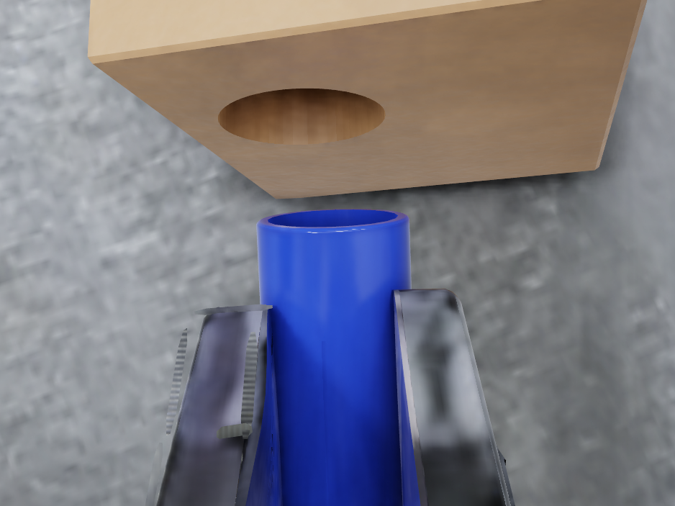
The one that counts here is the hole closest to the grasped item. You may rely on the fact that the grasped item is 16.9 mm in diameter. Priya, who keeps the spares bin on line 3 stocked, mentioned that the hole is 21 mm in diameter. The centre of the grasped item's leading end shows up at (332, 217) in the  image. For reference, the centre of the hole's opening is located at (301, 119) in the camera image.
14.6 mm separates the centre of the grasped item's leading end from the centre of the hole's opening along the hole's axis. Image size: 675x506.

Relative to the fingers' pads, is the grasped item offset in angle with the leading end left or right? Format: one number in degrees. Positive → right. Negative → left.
0
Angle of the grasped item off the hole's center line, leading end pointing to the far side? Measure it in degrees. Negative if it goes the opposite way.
-20
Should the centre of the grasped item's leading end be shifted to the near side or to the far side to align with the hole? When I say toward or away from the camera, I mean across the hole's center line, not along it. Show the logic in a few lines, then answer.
Leading end at (332, 217), hole at (301, 119)
Gap along the axis ≈ 14.6 mm
Pushed straight in, it lands at (328, 94)
Its miss has a component of 24.0 px to the near side
Scale that way ≈ 2.87 px/mm
Offset = 24.0 / 2.87 = 8.4 mm
=> Far side
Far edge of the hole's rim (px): (303, 144)
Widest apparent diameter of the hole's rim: 167 px
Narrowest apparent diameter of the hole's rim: 56 px
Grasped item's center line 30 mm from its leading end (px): (342, 481)
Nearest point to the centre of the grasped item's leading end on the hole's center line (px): (305, 233)
